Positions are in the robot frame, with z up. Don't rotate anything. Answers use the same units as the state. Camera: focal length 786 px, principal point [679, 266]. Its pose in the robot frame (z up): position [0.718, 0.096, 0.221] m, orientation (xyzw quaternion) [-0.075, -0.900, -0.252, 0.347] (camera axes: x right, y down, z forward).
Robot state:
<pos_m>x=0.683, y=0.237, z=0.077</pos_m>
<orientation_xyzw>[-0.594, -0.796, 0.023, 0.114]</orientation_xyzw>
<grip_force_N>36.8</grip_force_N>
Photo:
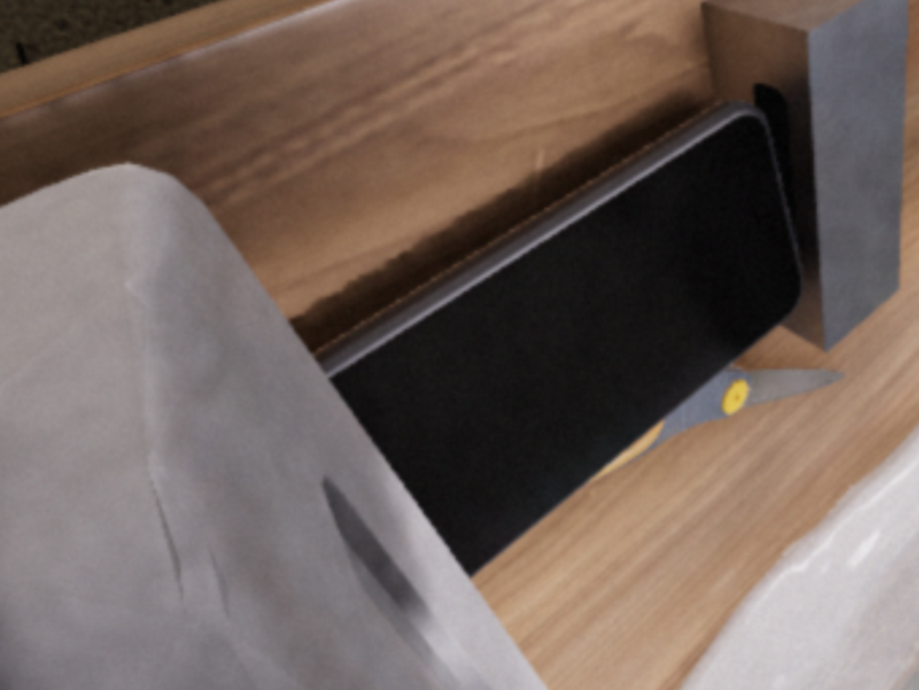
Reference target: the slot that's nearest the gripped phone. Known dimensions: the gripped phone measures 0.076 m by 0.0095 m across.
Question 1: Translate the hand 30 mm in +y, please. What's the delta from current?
x=0.000, y=0.030, z=0.000
